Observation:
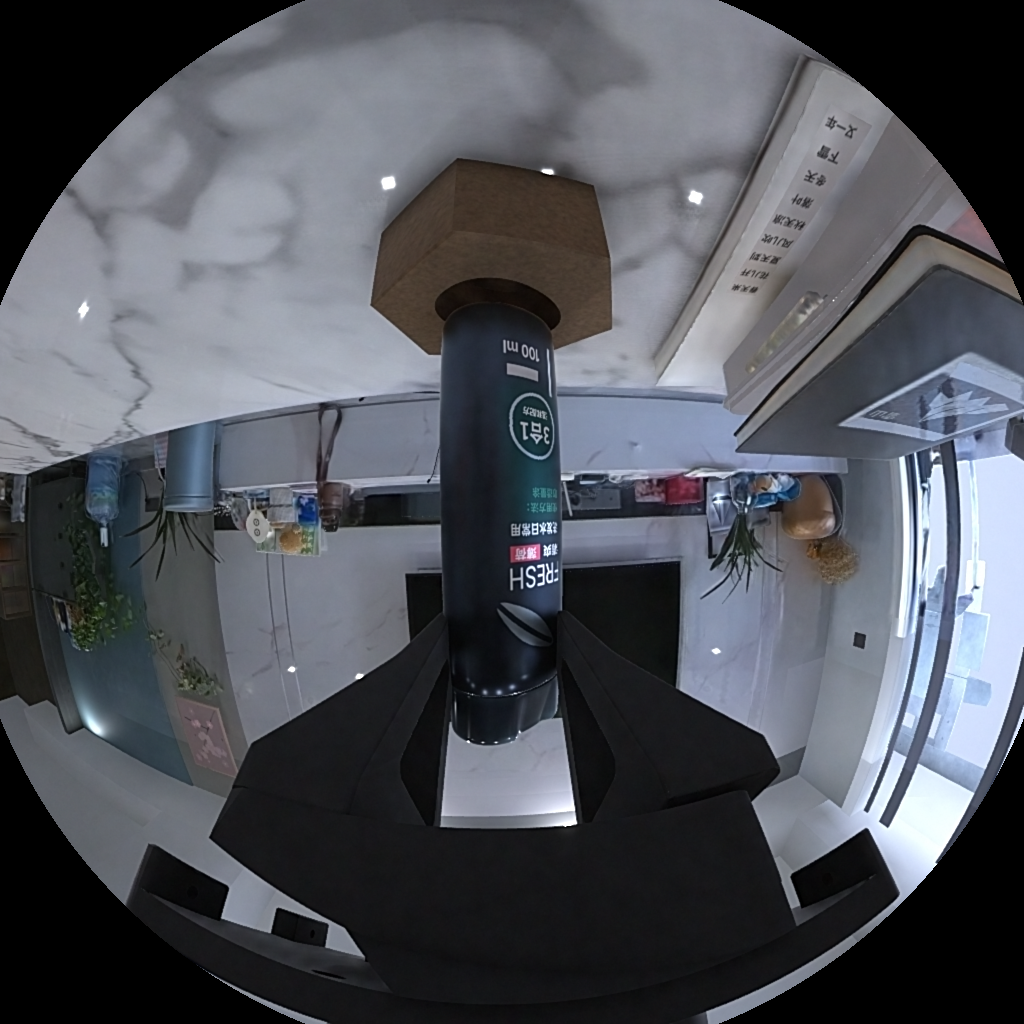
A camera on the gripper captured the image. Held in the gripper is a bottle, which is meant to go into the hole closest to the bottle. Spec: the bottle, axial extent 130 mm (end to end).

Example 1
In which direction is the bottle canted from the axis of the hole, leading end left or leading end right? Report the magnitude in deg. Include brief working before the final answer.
Leading end at (499, 323)
50 mm back along its center line: (501, 474)
If it were straight, that would be at (503, 473)
The difference has a component of 2.3 px left
At about 3.37 px/mm, that's 2.3 / 3.37 = 0.7 mm
Its tail end leans asin(0.7 / 50) = 1° that way, so its leading end points right
Final answer: 1° right
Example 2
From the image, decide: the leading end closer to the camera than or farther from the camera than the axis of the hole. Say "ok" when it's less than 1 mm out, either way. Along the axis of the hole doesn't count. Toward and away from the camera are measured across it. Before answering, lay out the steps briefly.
Leading end at (499, 323), hole at (500, 313)
Gap along the axis ≈ 1.9 mm
Pushed straight in, it lands at (499, 318)
Its miss has a component of 5.6 px farther from the camera
Scale that way ≈ 1.55 px/mm
Offset = 5.6 / 1.55 = 3.6 mm
Final answer: Farther
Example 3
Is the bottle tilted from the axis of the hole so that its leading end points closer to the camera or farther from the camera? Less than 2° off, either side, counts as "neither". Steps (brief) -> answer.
If it were straight, the bottle would be seen about 60° from end-on
It's seen about 61° from end-on
Its tail end leans 61 - 60 = 1° farther from the camera, so its leading end points closer to the camera
Final answer: neither
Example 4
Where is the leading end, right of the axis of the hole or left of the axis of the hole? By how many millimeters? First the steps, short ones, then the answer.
Leading end at (499, 323), hole at (500, 313)
Gap along the axis ≈ 1.9 mm
Pushed straight in, it lands at (499, 318)
Its miss has a component of 1.2 px left
Scale that way ≈ 3.1 px/mm
Offset = 1.2 / 3.1 = 0.4 mm
Final answer: 0.4 mm left
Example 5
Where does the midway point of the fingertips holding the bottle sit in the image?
(504, 626)
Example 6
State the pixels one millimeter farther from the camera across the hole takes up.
1.6
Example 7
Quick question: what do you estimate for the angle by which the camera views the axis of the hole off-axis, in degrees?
58
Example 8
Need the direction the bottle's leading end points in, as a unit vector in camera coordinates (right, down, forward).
[-0.02, -1.00, 0.01]
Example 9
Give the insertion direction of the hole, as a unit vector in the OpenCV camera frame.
[-0.04, -1.00, 0.03]
